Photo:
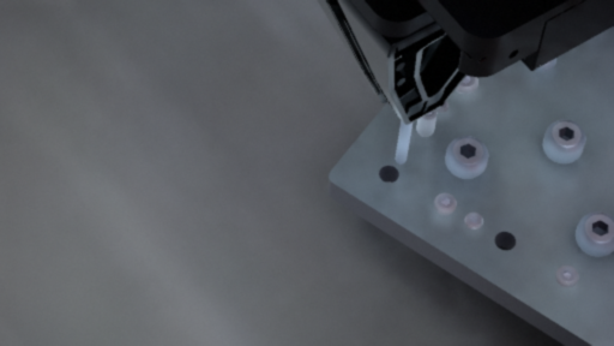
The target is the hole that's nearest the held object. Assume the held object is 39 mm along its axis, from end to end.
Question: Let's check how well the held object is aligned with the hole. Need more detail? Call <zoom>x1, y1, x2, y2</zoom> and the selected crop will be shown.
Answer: <zoom>340, 110, 460, 230</zoom>
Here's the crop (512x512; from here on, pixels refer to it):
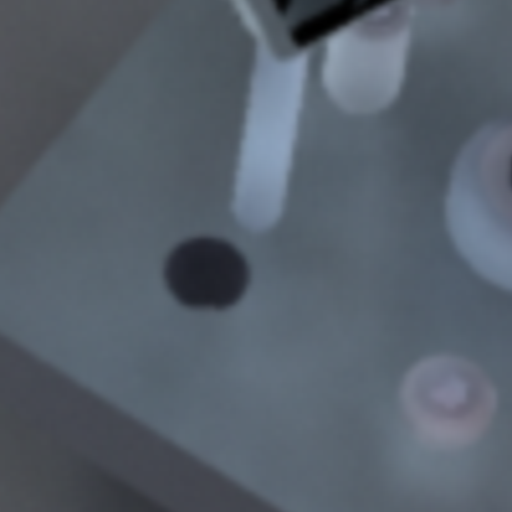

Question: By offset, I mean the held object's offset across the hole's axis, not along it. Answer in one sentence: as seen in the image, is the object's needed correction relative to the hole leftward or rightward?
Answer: Its needed correction is leftward.

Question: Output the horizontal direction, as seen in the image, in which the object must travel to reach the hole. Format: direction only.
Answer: left

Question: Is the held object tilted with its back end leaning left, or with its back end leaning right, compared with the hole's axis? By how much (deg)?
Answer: Right, 1 degree

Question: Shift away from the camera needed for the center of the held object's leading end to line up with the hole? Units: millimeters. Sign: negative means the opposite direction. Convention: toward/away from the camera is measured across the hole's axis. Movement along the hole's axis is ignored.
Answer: -3.9

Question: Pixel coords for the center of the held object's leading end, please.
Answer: (256, 213)

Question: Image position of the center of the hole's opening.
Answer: (206, 274)

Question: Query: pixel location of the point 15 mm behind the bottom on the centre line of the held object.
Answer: (275, 94)

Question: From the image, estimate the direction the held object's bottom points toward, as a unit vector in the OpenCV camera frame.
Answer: [-0.03, 0.52, 0.85]

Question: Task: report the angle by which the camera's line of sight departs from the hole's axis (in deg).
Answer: 32 degrees

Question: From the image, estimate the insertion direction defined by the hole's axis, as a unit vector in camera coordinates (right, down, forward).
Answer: [-0.01, 0.53, 0.85]

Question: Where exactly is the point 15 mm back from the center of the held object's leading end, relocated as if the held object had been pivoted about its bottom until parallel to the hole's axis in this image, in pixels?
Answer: (272, 93)

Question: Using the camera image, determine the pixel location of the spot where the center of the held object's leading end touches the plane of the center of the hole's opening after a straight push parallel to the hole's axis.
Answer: (254, 231)
